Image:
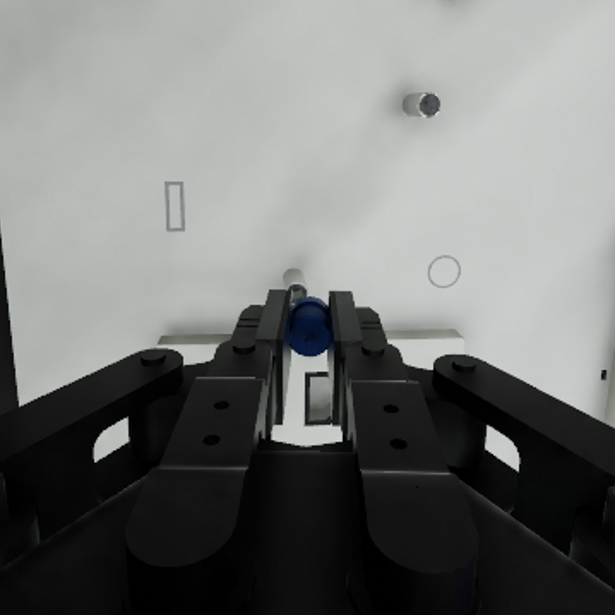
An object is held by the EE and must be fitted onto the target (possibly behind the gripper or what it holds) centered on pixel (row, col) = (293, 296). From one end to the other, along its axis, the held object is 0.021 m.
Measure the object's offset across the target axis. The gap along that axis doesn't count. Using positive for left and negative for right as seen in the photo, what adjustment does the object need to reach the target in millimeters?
+2.7 mm
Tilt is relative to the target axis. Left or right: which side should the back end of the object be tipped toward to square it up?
Right
